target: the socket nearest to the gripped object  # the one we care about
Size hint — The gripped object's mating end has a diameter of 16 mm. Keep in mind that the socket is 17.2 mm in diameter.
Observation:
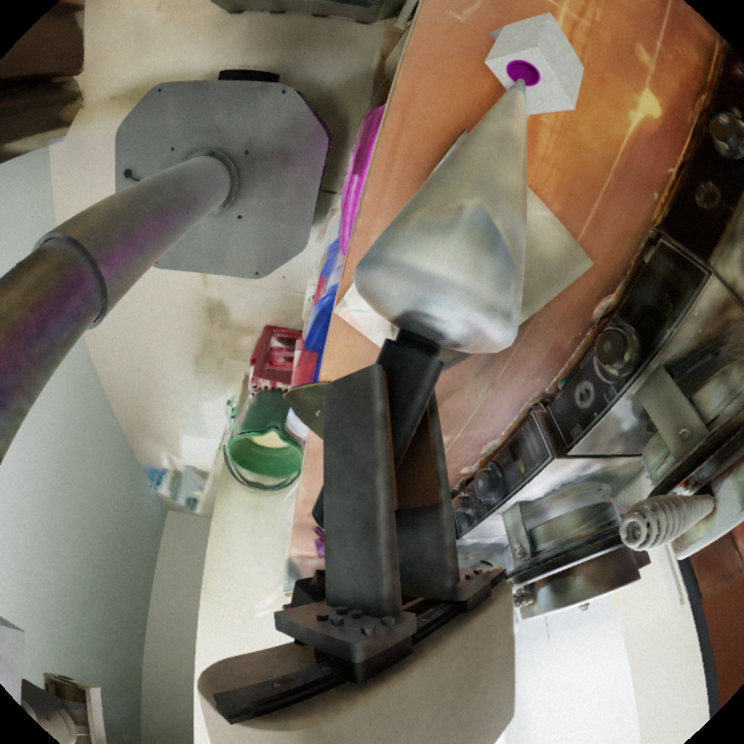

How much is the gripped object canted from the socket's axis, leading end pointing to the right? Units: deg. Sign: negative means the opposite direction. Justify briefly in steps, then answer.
Leading end at [521, 79]
50 mm back along its center line: [501, 135]
If it were straight, that would be at [498, 136]
The difference has a component of 2.7 px to the right
At about 2.17 px/mm, that's 2.7 / 2.17 = 1.2 mm
Its back end leans asin(1.2 / 50) = 1° that way, so its leading end points to the left
So: -1

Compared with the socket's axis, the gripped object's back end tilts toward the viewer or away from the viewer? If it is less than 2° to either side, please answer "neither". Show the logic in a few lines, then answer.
If it were straight, the gripped object would be seen about 39° from end-on
It's seen about 38° from end-on
Its back end leans 39 - 38 = 1° toward the viewer, so its leading end points away from the viewer
So: neither

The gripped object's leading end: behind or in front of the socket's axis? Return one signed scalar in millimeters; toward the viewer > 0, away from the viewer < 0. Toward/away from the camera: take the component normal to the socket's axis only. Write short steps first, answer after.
Leading end at [521, 79], socket at [523, 73]
Gap along the axis ≈ 8.8 mm
Pushed straight in, it lands at [525, 71]
Its miss has a component of 2.5 px toward the viewer
Scale that way ≈ 1.23 px/mm
Offset = 2.5 / 1.23 = 2.0 mm
So: 2.0

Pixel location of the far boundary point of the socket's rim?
[519, 82]

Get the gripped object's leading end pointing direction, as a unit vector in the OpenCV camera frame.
[0.39, -0.92, -0.06]

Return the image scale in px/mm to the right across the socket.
1.8
